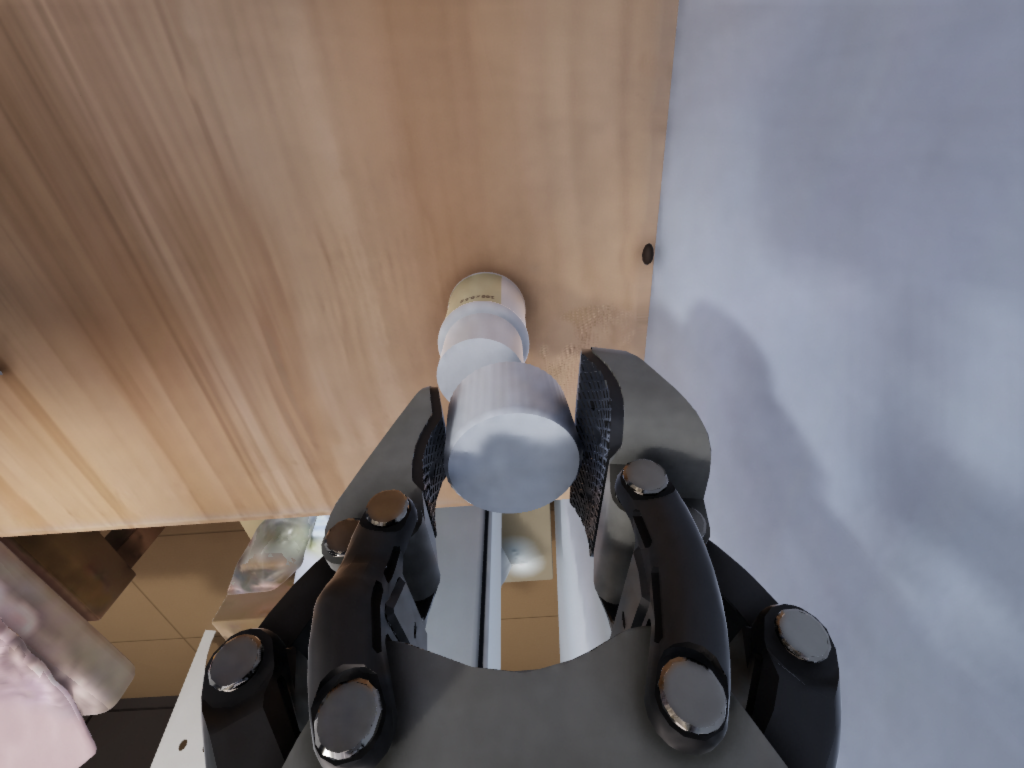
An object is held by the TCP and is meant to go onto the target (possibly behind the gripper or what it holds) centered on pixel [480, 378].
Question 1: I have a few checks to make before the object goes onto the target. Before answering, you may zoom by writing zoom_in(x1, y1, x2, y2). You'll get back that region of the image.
zoom_in(390, 280, 630, 520)
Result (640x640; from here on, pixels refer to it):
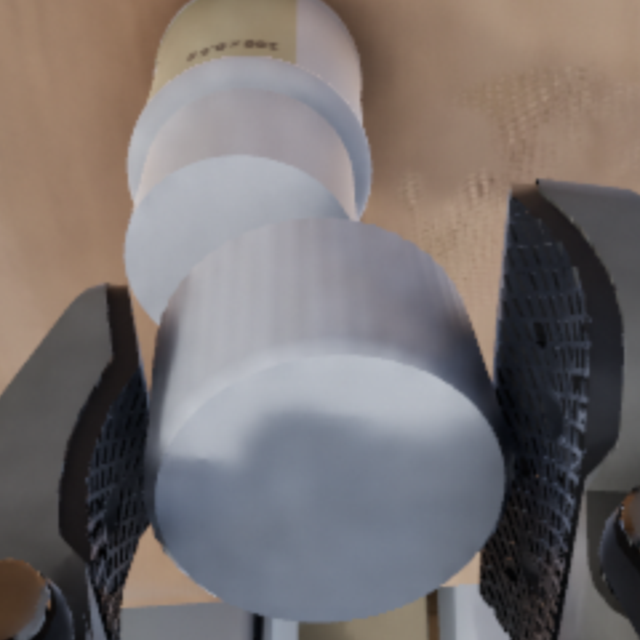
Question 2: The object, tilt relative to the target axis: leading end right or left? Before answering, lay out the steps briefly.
Leading end at (314, 357)
20 mm back along its center line: (328, 472)
If it were straight, that would be at (316, 474)
The difference has a component of 12.4 px right
At about 9.98 px/mm, that's 12.4 / 9.98 = 1.2 mm
Its rear end leans asin(1.2 / 20) = 3° that way, so its leading end points left
Final answer: Left
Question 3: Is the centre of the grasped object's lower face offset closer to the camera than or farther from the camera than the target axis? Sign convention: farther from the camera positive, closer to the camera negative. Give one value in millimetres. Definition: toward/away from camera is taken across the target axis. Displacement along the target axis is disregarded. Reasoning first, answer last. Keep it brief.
Leading end at (314, 357), target at (242, 261)
Gap along the axis ≈ 26.8 mm
Pushed straight on, it lands at (312, 241)
Its miss has a component of 22.9 px closer to the camera
Scale that way ≈ 6.35 px/mm
Offset = 22.9 / 6.35 = 3.6 mm
Final answer: -3.6
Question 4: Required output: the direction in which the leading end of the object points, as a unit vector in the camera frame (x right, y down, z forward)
[-0.08, -0.51, 0.85]
